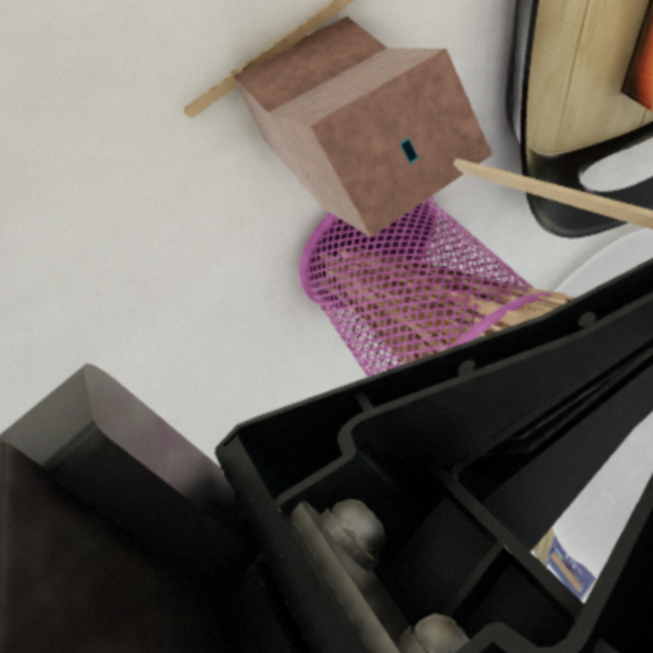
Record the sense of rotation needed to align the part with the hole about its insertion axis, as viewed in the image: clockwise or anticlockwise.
clockwise
